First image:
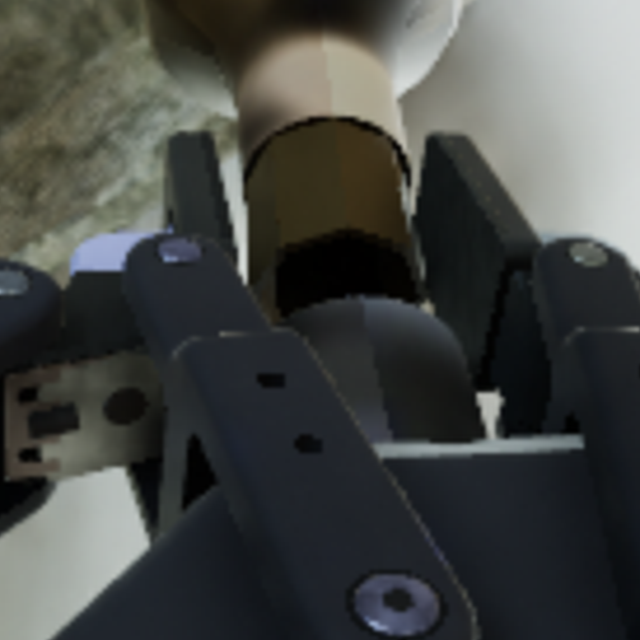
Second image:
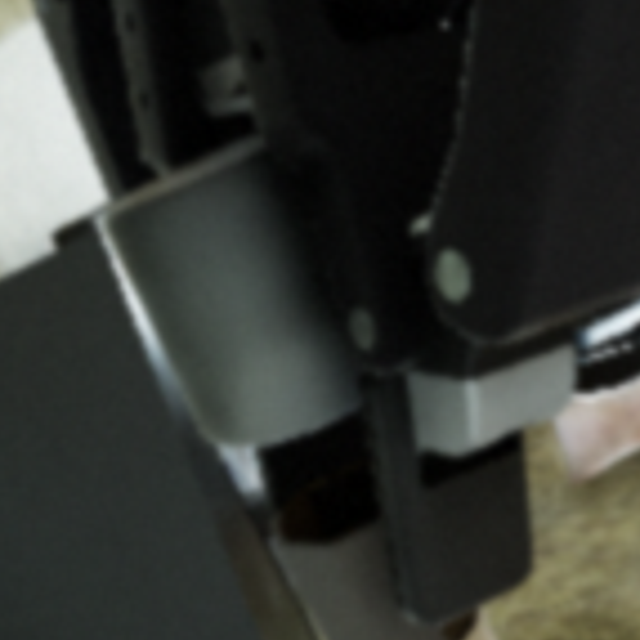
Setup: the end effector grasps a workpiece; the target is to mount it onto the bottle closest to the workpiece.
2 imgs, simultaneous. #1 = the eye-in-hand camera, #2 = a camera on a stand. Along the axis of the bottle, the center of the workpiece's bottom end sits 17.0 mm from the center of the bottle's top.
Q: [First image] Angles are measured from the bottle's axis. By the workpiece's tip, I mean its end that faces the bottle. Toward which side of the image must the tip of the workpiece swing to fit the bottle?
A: Right

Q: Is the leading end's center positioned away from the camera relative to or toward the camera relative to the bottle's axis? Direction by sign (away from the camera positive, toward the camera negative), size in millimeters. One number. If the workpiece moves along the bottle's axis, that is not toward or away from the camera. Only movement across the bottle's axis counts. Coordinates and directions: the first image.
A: -1.6

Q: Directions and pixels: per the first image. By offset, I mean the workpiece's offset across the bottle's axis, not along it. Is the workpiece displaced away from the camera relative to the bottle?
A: No
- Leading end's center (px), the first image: [345, 379]
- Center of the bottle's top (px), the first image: [340, 297]
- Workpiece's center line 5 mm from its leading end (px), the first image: [351, 407]
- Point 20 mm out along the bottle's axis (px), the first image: [351, 404]
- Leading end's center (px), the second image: [301, 397]
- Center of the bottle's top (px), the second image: [341, 502]
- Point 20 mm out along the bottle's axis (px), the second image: [287, 384]
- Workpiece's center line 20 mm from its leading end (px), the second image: [248, 263]
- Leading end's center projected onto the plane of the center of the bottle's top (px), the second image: [346, 496]
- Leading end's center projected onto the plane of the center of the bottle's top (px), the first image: [336, 289]
